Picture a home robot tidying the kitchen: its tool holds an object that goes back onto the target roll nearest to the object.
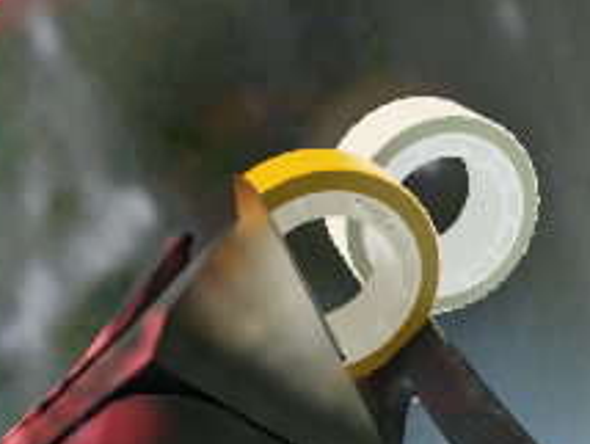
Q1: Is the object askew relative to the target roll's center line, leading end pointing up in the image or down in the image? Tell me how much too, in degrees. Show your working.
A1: Leading end at [312, 257]
10 mm back along its center line: [324, 280]
If it were straight, that would be at [324, 280]
The difference has a component of 0.3 px down in the image
At about 5.15 px/mm, that's 0.3 / 5.15 = 0.1 mm
Its rear end leans asin(0.1 / 10) = 1° that way, so its leading end points up in the image
Answer: 1° up
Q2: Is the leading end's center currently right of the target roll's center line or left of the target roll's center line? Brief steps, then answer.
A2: Leading end at [312, 257], target roll at [446, 218]
Gap along the axis ≈ 1.0 mm
Pushed straight on, it lands at [311, 255]
Its miss has a component of 135.0 px left
Scale that way ≈ 4.97 px/mm
Offset = 135.0 / 4.97 = 27.2 mm
Answer: left
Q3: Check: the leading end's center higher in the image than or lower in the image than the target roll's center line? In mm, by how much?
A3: 5.4 mm lower
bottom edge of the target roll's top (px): [438, 314]
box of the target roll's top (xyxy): [342, 113, 538, 313]
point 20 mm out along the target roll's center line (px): [489, 258]
